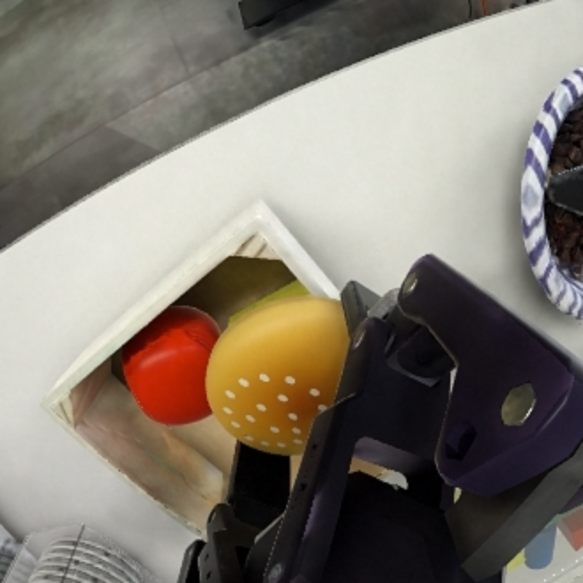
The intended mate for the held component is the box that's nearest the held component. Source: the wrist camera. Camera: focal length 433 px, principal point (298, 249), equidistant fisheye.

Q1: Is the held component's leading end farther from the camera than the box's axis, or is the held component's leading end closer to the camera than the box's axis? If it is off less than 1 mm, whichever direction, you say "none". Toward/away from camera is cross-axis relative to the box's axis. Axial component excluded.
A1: Closer
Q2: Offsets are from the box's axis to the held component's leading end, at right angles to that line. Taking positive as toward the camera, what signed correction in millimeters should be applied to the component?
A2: -34.5 mm
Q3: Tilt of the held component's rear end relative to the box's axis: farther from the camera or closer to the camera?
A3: Farther
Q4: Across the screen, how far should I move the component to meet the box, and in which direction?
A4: 24.1 mm to the left
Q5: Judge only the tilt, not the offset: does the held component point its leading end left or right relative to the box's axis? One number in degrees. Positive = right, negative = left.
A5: -1
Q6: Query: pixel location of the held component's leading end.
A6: (300, 374)
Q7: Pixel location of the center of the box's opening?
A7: (242, 434)
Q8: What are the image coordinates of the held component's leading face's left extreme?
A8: (208, 379)
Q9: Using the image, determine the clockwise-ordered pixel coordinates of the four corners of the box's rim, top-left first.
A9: (49, 408), (258, 230), (435, 436), (236, 556)
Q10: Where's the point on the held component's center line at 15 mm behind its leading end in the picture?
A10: (305, 401)
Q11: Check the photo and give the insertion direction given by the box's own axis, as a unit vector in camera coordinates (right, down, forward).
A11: [-0.09, -0.22, 0.97]
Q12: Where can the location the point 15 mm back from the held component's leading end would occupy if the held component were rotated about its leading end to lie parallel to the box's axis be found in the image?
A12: (304, 396)
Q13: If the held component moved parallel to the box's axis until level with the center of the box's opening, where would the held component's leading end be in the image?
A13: (298, 361)
